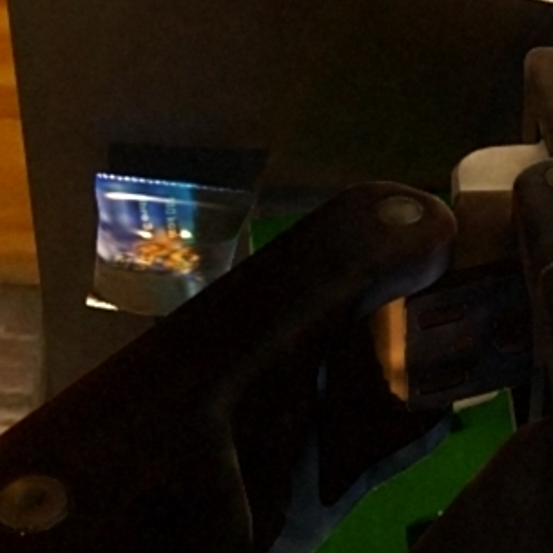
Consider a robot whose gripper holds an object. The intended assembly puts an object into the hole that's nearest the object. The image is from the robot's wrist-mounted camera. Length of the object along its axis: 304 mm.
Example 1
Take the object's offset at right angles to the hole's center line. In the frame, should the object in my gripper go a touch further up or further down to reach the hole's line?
down
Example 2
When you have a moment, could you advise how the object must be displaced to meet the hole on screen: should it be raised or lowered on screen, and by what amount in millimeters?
Lowered, 5.1 mm
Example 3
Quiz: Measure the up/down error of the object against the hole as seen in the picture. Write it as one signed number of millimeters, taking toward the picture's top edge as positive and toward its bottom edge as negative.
+5.1 mm
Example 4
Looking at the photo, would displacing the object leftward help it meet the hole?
Yes
